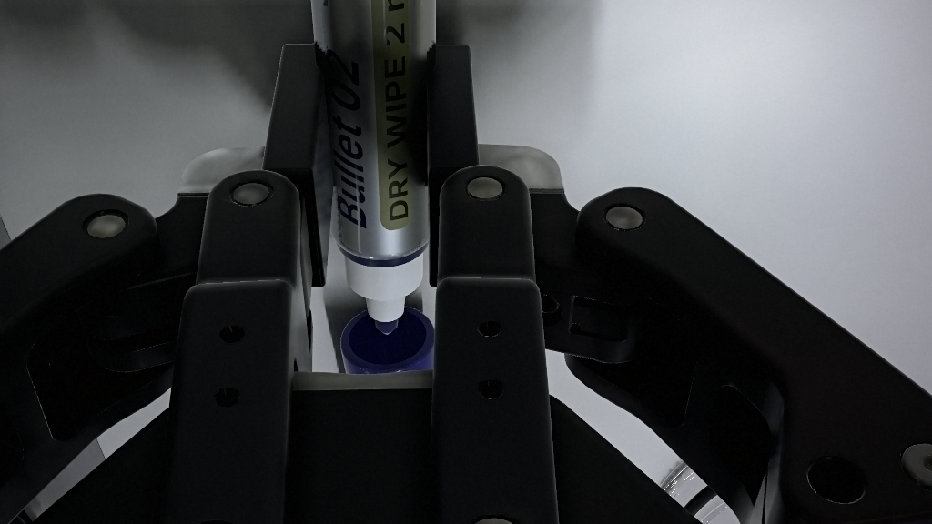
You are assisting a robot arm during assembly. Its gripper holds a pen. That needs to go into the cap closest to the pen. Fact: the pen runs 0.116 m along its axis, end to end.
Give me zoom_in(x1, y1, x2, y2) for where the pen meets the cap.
zoom_in(260, 190, 490, 420)
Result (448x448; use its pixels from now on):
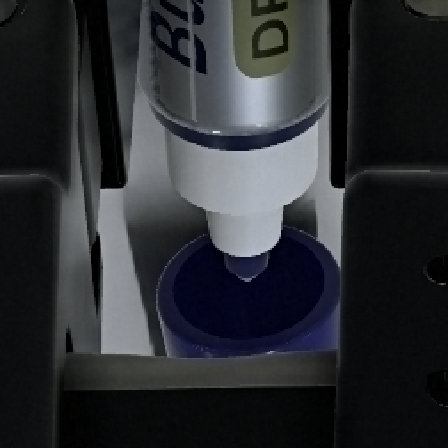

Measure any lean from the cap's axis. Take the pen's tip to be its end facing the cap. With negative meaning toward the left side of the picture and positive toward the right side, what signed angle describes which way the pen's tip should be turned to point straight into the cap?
+4.1°

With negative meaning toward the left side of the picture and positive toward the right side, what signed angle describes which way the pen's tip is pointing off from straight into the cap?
-4.1°

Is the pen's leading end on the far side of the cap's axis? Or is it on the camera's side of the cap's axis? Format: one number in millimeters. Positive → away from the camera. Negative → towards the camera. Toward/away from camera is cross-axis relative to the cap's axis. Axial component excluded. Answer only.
0

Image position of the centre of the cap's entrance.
(248, 284)

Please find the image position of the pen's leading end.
(247, 282)

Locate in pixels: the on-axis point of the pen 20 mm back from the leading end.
(241, 133)

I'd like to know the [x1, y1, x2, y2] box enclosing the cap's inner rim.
[173, 232, 323, 339]

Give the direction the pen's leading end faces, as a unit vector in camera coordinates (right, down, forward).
[-0.02, 0.75, 0.66]

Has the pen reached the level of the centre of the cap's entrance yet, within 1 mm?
yes

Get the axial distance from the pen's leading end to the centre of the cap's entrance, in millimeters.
1

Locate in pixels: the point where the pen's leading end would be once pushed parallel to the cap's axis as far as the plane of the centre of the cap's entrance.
(248, 287)

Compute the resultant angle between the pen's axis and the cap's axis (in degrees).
4.1
